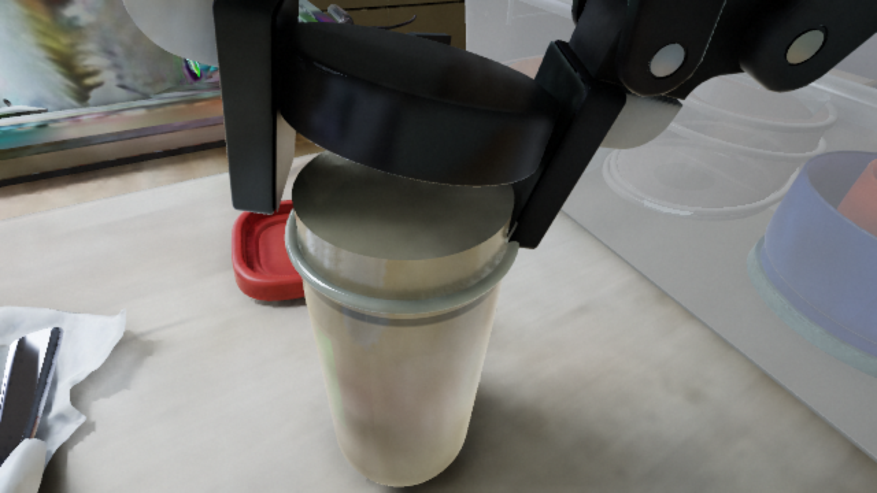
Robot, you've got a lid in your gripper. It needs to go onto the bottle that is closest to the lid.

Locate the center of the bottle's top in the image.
(405, 185)

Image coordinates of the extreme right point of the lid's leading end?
(535, 150)

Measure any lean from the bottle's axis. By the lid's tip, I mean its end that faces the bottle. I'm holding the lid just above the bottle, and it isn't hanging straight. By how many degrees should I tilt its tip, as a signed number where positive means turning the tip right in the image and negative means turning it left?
10.4°

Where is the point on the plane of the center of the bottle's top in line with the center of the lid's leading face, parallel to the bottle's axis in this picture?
(413, 176)

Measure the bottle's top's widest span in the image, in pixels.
222 px

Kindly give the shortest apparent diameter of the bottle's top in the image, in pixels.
125 px

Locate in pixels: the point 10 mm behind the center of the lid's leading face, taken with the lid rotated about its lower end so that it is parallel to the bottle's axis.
(416, 70)

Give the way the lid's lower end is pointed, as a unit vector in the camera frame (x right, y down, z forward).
[-0.24, 0.80, 0.55]

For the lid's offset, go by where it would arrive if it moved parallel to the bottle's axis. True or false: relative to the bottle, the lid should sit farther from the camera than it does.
False

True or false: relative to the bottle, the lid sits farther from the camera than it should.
True

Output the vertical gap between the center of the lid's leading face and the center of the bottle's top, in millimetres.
12 mm

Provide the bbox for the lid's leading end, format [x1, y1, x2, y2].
[277, 79, 538, 187]

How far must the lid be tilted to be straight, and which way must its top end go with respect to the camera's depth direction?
6.5 degrees, top end toward the camera

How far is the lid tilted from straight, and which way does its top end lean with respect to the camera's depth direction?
6.5 degrees, top end away from the camera

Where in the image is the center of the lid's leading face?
(415, 123)

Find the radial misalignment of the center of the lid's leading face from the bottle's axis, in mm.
4 mm
